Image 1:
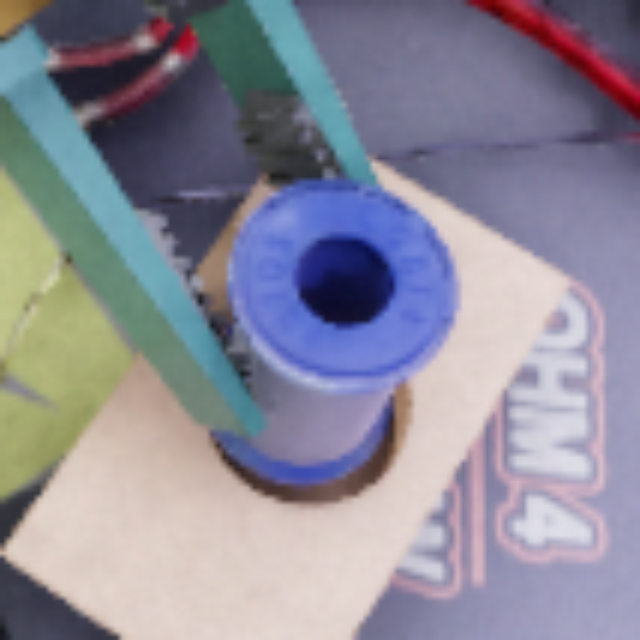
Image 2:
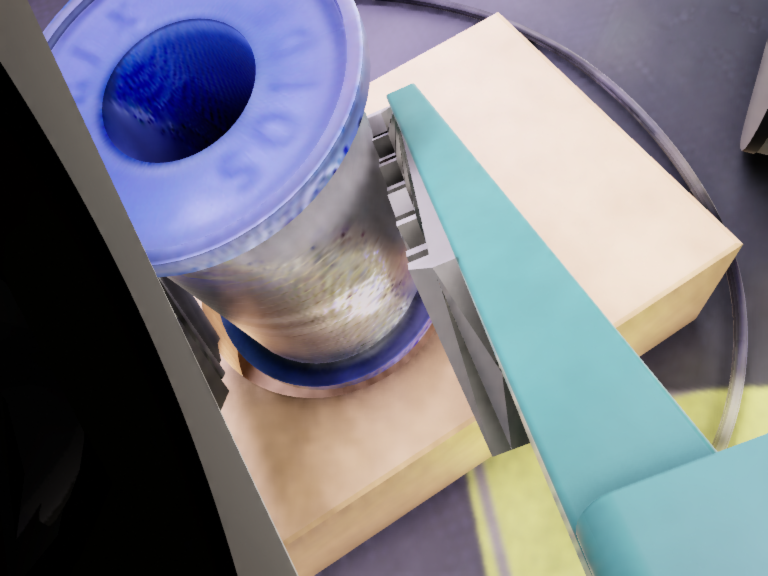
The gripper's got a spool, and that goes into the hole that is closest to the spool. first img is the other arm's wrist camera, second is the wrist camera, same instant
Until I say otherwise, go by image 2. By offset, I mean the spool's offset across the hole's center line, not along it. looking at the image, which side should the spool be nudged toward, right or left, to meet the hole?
left
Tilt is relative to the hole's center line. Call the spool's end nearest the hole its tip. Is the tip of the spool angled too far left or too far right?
Too far right
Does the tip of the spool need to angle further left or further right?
Further left
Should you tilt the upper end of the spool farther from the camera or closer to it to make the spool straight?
farther
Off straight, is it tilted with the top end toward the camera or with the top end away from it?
Top toward
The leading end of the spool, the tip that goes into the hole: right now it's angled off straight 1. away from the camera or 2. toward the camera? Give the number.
1
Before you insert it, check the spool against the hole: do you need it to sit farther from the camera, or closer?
Farther
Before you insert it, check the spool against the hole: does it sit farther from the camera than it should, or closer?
Closer
